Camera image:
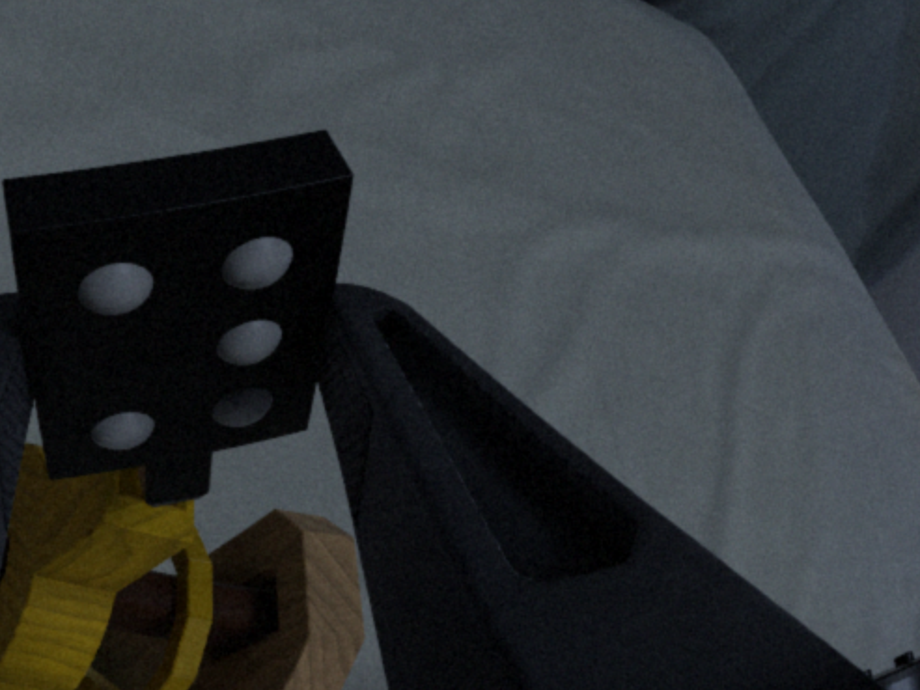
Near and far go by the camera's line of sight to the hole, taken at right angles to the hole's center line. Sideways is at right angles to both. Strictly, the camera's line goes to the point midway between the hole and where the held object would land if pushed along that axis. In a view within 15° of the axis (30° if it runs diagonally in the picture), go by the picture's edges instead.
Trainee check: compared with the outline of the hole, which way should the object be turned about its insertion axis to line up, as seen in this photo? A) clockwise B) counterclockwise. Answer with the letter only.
A

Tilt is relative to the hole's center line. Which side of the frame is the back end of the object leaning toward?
Left

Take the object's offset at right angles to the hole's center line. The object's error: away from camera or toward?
Toward the camera.

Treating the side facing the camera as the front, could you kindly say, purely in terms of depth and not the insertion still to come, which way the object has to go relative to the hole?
Toward the back

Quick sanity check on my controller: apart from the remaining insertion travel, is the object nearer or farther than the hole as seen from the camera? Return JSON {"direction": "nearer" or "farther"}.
{"direction": "nearer"}

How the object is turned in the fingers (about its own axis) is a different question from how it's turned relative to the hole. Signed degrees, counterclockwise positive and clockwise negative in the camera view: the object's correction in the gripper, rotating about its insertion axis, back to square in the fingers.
-13.3°

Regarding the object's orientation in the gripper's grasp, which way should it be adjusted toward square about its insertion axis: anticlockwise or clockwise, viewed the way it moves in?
Clockwise
